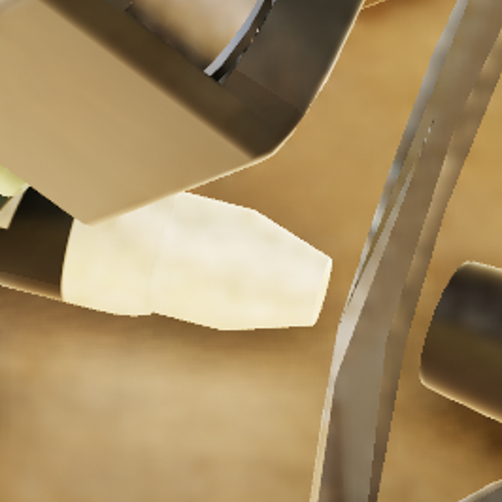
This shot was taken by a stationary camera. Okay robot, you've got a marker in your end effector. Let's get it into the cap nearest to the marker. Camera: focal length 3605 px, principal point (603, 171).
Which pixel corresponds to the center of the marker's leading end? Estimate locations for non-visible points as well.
(322, 291)

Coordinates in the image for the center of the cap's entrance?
(448, 323)

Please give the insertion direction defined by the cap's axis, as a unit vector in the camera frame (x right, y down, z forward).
[0.92, 0.33, -0.20]

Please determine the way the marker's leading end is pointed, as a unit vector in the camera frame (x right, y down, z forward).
[0.97, 0.25, -0.04]

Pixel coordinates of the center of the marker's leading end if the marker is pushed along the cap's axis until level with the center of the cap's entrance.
(446, 337)

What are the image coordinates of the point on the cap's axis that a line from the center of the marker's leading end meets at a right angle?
(323, 277)

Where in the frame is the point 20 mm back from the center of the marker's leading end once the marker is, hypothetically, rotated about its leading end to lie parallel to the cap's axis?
(166, 234)

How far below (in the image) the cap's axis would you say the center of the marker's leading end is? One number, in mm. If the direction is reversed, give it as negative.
+1.6

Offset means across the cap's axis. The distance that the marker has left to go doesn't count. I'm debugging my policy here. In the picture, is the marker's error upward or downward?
Downward

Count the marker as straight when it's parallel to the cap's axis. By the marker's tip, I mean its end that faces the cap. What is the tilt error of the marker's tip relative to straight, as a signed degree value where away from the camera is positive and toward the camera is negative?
+9°

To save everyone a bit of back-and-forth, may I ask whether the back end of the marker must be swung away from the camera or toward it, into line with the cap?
Away

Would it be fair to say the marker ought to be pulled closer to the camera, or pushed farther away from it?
pulled

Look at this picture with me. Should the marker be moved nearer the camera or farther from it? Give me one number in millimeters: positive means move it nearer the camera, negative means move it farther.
+1.7 mm

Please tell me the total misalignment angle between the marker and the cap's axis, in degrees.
10
